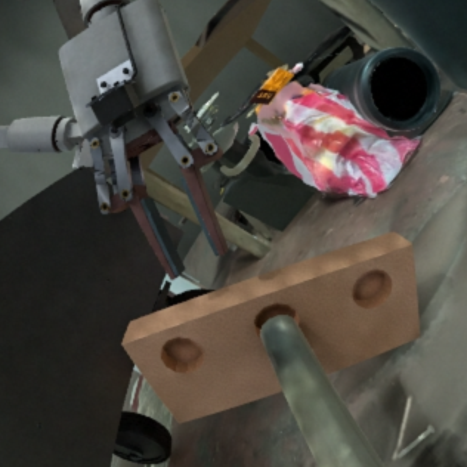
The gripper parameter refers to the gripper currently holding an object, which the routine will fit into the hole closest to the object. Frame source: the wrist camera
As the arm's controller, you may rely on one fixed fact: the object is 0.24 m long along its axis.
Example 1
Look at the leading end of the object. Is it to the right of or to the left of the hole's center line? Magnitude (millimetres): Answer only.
Left, 0.1 mm
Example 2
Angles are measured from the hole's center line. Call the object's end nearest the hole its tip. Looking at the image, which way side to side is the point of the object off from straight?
Left
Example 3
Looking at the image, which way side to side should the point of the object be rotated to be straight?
Right
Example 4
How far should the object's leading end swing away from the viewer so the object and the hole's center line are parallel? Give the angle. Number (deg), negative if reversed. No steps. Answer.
11
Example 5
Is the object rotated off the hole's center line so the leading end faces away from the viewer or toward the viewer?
Toward
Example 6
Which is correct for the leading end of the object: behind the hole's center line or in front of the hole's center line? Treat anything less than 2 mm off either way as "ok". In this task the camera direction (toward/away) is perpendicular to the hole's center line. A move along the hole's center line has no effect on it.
ok
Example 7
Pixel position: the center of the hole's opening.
(276, 323)
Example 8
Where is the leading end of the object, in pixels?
(278, 328)
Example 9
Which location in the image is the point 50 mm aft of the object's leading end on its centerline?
(302, 382)
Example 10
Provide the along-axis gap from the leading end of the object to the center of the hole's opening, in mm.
6.3 mm
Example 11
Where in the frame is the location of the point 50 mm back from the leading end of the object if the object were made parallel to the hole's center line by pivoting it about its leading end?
(292, 375)
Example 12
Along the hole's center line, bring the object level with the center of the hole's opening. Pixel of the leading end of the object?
(276, 324)
